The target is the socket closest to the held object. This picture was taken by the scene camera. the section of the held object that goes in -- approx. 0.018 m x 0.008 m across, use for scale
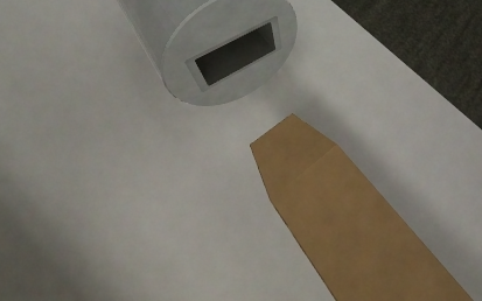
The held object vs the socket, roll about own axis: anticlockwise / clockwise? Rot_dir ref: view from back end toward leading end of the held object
Anticlockwise
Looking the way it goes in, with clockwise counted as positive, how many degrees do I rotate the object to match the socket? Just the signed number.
+5.4
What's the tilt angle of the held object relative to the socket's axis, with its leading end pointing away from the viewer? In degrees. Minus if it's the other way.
-0.5
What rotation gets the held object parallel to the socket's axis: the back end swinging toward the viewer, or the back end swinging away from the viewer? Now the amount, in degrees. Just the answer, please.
0.5° toward
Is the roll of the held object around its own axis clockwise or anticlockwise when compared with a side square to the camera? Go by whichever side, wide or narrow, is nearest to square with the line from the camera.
Clockwise
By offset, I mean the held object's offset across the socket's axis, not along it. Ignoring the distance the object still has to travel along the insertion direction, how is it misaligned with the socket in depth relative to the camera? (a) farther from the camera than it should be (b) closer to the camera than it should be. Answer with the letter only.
a
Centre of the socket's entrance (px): (239, 54)
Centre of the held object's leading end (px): (272, 129)
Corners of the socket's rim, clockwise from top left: (194, 60), (270, 21), (275, 49), (208, 86)
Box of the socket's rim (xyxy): [194, 21, 275, 86]
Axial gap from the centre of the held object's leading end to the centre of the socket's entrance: 21.3 mm
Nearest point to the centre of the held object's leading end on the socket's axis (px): (284, 109)
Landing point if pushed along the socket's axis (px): (230, 73)
